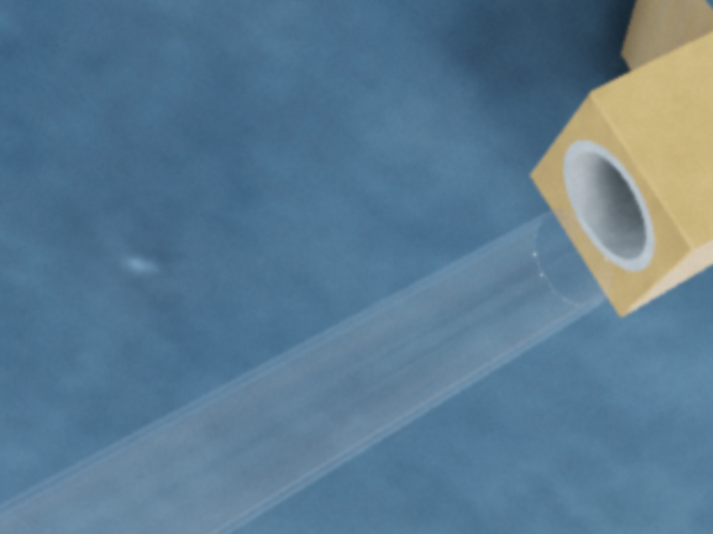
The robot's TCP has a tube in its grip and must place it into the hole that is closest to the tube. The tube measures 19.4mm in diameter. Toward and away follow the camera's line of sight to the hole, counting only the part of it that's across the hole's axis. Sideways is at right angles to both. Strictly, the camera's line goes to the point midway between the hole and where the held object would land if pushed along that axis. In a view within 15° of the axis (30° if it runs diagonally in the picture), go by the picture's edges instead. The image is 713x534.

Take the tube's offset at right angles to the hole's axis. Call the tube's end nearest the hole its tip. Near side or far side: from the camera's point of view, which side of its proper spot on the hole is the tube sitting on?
Far side
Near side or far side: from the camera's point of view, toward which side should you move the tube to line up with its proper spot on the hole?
Near side
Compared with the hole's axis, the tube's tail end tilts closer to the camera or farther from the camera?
closer
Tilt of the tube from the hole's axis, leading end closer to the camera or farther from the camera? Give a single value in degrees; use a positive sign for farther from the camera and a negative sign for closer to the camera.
14
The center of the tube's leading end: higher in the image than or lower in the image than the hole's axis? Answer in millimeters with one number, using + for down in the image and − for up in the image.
5.3
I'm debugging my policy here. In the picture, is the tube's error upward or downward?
Downward
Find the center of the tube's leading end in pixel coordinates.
(572, 258)
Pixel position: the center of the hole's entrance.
(607, 205)
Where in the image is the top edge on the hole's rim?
(579, 153)
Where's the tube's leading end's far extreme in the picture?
(543, 274)
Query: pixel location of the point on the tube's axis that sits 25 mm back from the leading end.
(475, 314)
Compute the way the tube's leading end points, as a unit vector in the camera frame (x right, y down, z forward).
[0.69, -0.28, 0.66]
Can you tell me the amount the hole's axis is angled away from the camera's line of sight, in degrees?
62
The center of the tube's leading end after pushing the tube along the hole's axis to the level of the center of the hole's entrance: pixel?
(592, 247)
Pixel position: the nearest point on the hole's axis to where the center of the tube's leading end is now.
(587, 216)
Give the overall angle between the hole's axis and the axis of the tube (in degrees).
14
